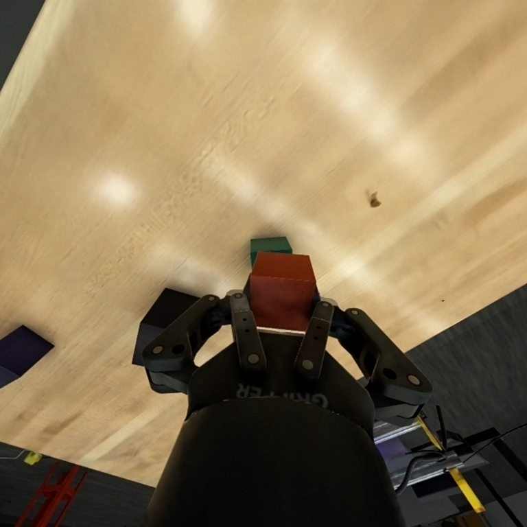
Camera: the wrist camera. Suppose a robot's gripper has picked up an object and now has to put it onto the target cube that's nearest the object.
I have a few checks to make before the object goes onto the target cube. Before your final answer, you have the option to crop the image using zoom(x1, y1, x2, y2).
zoom(230, 240, 340, 350)
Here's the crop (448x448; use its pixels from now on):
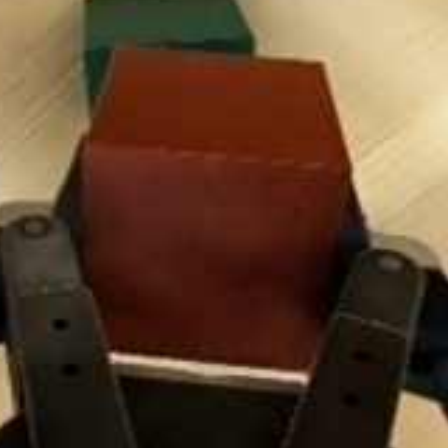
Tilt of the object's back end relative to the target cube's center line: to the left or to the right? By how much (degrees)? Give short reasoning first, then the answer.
Leading end at (210, 144)
30 mm back along its center line: (208, 210)
If it were straight, that would be at (230, 210)
The difference has a component of 21.1 px to the left
At about 4.59 px/mm, that's 21.1 / 4.59 = 4.6 mm
Its back end leans asin(4.6 / 30) = 9° that way, so its leading end points to the right
Final answer: Left, 9°
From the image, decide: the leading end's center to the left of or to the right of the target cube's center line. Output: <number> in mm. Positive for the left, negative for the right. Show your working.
Leading end at (210, 144), target cube at (172, 121)
Gap along the axis ≈ 13.1 mm
Pushed straight on, it lands at (203, 121)
Its miss has a component of 29.5 px to the right
Scale that way ≈ 3.76 px/mm
Offset = 29.5 / 3.76 = 7.8 mm
Final answer: -7.8
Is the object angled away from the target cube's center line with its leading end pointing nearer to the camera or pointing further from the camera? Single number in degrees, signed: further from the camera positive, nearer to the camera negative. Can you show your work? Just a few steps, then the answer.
Leading end at (210, 144)
30 mm back along its center line: (208, 210)
If it were straight, that would be at (230, 210)
The difference has a component of 4.6 px nearer to the camera
At about 3.83 px/mm, that's 4.6 / 3.83 = 1.2 mm
Its back end leans asin(1.2 / 30) = 2° that way, so its leading end points further from the camera
Final answer: 2
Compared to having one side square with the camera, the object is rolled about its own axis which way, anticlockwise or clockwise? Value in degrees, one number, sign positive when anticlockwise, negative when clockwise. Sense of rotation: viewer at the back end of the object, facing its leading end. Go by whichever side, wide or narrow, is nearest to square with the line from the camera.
-3
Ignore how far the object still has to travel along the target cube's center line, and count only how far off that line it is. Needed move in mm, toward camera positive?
2.3 mm
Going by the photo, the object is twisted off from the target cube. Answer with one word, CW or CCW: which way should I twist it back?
CCW
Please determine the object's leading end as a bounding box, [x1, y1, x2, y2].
[109, 44, 324, 236]
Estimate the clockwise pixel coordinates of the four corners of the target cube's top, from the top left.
(81, 49), (257, 36), (255, 186), (95, 199)
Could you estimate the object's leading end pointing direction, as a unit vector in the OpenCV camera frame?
[0.10, -0.42, 0.90]
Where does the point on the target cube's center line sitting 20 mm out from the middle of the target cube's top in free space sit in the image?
(181, 158)
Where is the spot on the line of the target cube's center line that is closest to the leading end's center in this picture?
(178, 144)
